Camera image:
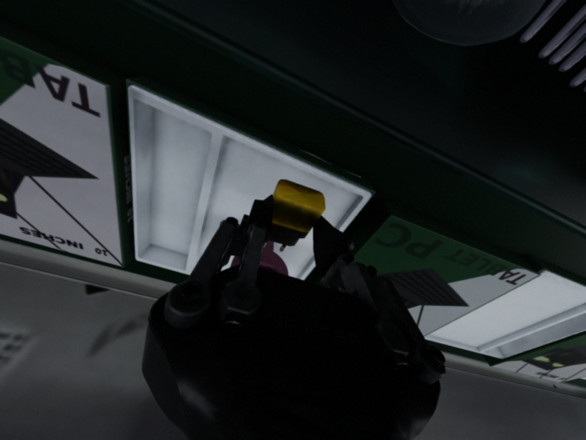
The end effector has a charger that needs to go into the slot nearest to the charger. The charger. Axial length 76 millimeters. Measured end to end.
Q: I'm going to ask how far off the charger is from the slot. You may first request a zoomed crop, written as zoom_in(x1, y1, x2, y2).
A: zoom_in(180, 140, 340, 300)
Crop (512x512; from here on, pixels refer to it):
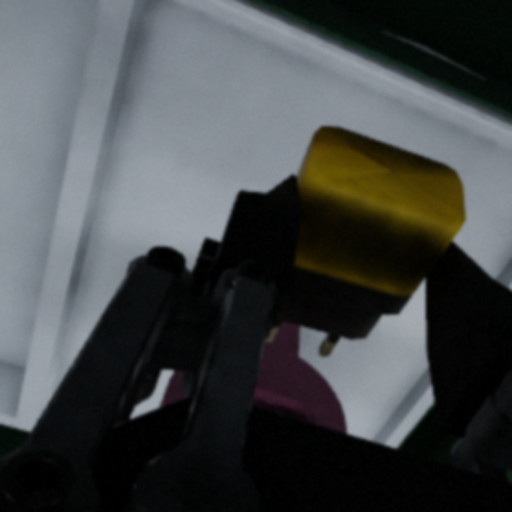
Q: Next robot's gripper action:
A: Tilt the charger's back end 9° farther from the camera, pivoting on its leading end. Shift the charger 2.9 mm closer to the camera. Then slide it straight in.
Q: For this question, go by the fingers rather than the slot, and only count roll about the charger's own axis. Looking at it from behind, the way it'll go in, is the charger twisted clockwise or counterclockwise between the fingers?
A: counterclockwise
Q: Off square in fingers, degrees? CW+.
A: -3°
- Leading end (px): (294, 347)
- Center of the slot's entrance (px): (260, 411)
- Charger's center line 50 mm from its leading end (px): (352, 243)
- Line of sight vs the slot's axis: 39°
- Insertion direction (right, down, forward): [-0.39, 0.72, 0.57]
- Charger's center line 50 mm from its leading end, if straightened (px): (358, 225)
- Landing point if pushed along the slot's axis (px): (263, 405)
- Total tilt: 9°
